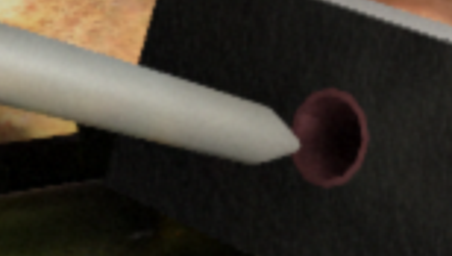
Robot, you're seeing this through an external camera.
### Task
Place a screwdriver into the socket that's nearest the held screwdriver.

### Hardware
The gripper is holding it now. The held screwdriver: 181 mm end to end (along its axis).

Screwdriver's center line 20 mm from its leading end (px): (189, 114)
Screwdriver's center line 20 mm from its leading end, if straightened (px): (148, 132)
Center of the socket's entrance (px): (328, 137)
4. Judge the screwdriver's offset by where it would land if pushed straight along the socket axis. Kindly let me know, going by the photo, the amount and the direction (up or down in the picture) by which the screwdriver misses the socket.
Down, 1 mm
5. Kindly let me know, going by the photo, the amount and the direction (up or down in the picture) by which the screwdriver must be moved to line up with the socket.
Up, 1 mm
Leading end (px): (292, 145)
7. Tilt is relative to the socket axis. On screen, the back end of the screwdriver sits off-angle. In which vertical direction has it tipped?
Up
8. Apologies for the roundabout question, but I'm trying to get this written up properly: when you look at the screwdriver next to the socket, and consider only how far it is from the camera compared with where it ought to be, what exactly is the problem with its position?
It's too far from the camera
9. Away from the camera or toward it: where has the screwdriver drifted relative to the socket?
Away from it
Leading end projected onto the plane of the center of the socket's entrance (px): (315, 147)
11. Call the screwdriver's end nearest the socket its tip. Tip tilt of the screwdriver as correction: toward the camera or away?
As correction, the tip should be tilted 11.5° toward the camera.
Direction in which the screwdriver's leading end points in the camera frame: [0.38, 0.23, 0.89]
